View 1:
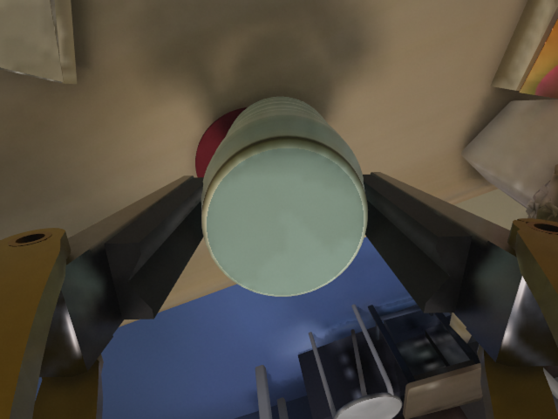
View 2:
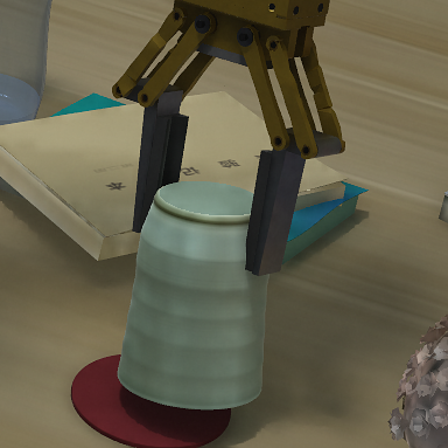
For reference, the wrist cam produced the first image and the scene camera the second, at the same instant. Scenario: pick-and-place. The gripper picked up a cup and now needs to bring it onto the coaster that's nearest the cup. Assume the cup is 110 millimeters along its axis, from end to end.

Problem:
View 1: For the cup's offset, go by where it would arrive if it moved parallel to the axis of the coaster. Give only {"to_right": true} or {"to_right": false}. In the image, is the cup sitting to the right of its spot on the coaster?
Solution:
{"to_right": true}

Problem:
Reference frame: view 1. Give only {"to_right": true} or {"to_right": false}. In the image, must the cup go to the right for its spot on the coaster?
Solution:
{"to_right": false}

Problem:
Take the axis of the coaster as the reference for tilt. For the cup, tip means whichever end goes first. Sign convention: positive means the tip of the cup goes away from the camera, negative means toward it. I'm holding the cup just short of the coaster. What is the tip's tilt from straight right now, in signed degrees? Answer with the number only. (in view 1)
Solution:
10

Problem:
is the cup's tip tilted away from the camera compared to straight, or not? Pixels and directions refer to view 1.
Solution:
yes

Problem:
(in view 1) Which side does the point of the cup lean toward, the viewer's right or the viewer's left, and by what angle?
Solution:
The viewer's right, 5°

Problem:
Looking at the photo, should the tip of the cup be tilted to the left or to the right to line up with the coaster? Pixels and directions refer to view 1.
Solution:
To the left.

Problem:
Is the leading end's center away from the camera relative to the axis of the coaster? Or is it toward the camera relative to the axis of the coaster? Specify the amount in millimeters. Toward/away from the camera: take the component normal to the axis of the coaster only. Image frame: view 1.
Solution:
toward, 7.3 mm

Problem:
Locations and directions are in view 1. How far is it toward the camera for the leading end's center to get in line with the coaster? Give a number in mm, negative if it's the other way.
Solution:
-7.3

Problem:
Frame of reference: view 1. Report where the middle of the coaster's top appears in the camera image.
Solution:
(257, 168)

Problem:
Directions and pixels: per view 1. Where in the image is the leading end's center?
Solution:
(279, 158)

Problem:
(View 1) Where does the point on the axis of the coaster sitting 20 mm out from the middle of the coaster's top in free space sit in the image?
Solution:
(259, 179)

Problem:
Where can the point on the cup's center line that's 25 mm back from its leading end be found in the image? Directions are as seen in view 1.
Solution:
(280, 167)

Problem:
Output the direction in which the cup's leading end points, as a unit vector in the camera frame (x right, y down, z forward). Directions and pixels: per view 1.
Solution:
[-0.03, -0.39, 0.92]

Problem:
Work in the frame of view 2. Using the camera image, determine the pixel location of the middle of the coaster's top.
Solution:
(151, 398)

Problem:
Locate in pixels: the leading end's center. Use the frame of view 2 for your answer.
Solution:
(189, 382)

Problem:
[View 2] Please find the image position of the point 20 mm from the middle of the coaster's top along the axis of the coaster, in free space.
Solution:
(156, 369)

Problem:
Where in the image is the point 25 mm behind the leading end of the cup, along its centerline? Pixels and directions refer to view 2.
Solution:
(194, 341)

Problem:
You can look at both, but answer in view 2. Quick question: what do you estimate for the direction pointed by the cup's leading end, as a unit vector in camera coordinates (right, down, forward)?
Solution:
[-0.11, 0.94, 0.32]

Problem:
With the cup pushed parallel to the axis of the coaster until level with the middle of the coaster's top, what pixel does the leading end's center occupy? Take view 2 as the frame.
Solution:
(185, 403)

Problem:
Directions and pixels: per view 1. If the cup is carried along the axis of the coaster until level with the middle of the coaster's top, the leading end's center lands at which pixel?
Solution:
(276, 152)
